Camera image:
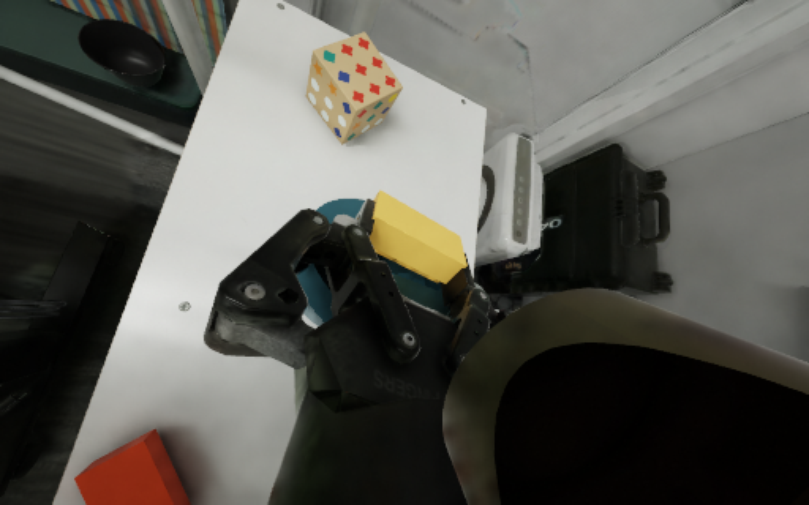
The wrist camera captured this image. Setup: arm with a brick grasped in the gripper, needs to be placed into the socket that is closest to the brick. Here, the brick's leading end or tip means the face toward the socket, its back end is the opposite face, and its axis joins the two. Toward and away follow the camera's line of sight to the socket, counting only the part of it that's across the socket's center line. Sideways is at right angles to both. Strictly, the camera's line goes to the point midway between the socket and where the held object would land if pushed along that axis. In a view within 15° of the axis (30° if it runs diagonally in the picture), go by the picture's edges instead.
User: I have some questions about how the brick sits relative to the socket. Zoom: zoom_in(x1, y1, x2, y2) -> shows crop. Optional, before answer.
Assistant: zoom_in(310, 150, 500, 340)
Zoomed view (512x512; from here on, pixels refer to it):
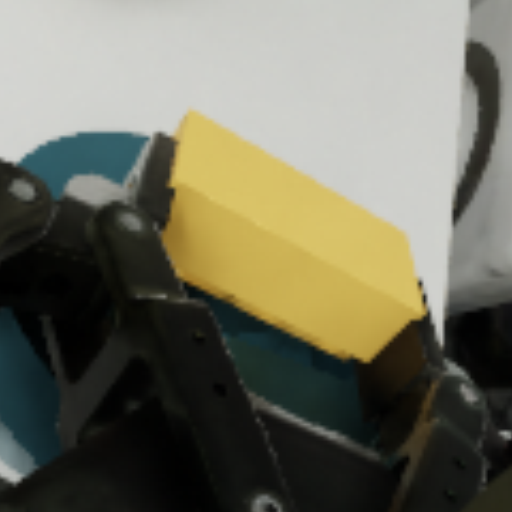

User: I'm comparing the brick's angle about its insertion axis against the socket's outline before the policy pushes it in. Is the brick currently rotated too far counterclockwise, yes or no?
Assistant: No.

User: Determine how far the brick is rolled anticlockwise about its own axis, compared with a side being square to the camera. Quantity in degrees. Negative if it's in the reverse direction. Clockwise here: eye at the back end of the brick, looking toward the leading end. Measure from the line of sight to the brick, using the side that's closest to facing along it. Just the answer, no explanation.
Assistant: 21

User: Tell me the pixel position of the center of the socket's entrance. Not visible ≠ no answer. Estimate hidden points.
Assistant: (238, 293)

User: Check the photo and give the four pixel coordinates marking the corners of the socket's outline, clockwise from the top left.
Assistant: (124, 203), (334, 295), (353, 383), (114, 291)

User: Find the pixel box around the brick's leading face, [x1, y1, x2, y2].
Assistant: [134, 192, 350, 364]

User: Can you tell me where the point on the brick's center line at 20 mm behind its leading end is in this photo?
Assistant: (296, 221)

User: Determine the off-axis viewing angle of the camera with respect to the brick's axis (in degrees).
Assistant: 57°

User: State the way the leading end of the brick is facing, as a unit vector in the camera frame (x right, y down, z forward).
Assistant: [-0.53, 0.65, 0.54]

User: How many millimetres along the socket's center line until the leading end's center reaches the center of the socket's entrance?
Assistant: 6.7 mm

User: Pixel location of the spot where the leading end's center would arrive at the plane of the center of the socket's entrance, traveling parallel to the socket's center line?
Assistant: (236, 295)
